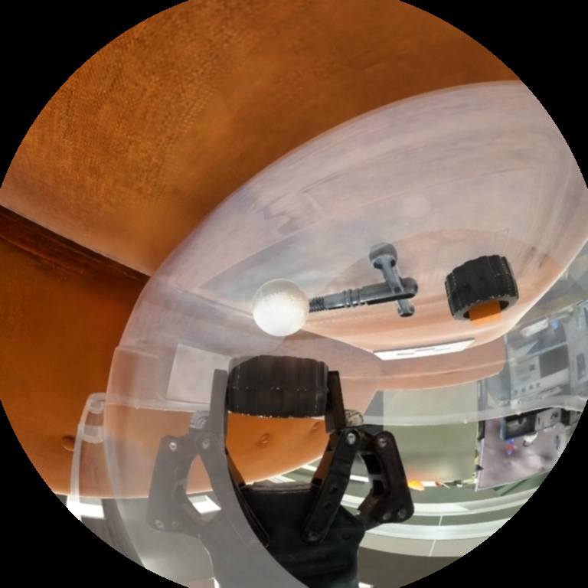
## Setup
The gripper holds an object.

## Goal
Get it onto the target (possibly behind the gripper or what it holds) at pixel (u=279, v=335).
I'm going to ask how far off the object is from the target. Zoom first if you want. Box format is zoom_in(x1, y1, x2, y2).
zoom_in(190, 290, 350, 450)
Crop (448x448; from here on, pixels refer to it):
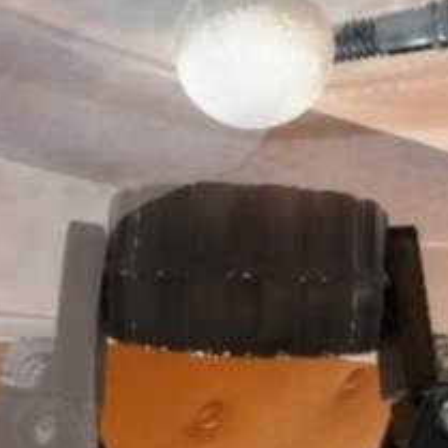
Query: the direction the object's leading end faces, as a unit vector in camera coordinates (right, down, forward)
[0.02, -0.87, 0.49]
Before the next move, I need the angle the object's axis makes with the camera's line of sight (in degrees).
80
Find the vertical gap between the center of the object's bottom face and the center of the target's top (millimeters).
18.1
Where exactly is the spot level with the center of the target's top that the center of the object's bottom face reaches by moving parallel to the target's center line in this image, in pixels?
(251, 131)
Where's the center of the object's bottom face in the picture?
(248, 209)
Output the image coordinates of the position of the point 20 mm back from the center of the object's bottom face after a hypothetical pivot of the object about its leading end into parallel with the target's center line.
(246, 298)
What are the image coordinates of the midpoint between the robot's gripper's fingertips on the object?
(242, 225)
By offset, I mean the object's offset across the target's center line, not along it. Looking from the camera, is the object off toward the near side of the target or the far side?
Far side
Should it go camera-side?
Yes.
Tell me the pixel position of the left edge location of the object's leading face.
(113, 200)
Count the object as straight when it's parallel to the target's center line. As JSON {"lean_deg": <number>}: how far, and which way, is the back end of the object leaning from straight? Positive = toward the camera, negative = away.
{"lean_deg": 5}
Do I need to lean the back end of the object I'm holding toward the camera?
No.
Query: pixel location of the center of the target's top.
(251, 125)
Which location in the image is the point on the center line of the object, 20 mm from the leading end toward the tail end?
(245, 298)
